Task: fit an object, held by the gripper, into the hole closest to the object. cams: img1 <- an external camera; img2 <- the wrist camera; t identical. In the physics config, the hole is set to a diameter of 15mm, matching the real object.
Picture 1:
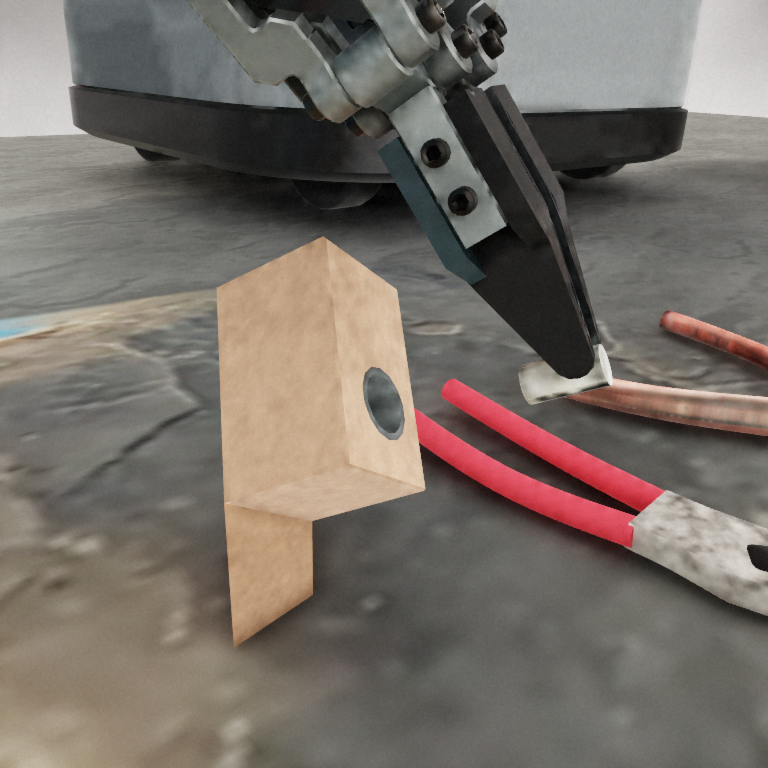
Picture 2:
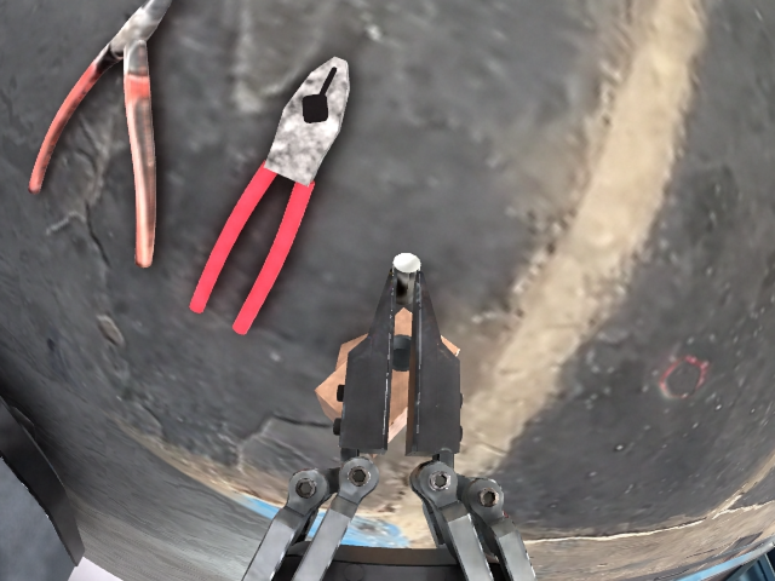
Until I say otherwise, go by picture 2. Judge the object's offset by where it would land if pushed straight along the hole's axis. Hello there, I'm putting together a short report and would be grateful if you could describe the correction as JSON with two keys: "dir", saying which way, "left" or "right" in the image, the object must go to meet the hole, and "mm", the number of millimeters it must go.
{"dir": "right", "mm": 2.5}
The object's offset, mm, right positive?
-2.5 mm
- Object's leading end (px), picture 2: [402, 295]
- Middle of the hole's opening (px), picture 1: [384, 403]
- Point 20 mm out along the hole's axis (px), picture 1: [459, 377]
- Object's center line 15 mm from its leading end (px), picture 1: [593, 367]
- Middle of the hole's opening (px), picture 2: [401, 352]
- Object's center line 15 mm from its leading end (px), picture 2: [406, 268]
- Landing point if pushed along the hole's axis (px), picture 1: [399, 425]
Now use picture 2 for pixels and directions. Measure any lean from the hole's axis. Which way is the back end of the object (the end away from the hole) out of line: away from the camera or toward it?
Away from the camera
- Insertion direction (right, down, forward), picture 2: [-0.03, 0.59, 0.81]
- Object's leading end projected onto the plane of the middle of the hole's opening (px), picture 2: [398, 338]
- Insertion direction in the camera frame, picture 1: [-0.84, 0.30, 0.45]
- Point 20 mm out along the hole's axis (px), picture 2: [405, 329]
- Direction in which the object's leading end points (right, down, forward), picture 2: [-0.05, 0.63, 0.78]
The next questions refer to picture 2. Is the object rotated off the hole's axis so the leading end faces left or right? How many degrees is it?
Left, 1°
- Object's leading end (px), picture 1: [526, 384]
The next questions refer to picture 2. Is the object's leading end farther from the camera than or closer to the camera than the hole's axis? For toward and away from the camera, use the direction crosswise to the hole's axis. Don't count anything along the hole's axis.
Farther
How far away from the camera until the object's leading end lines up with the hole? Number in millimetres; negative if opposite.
-6.9
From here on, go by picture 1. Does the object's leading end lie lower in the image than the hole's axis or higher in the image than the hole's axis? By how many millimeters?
Lower, 6.2 mm
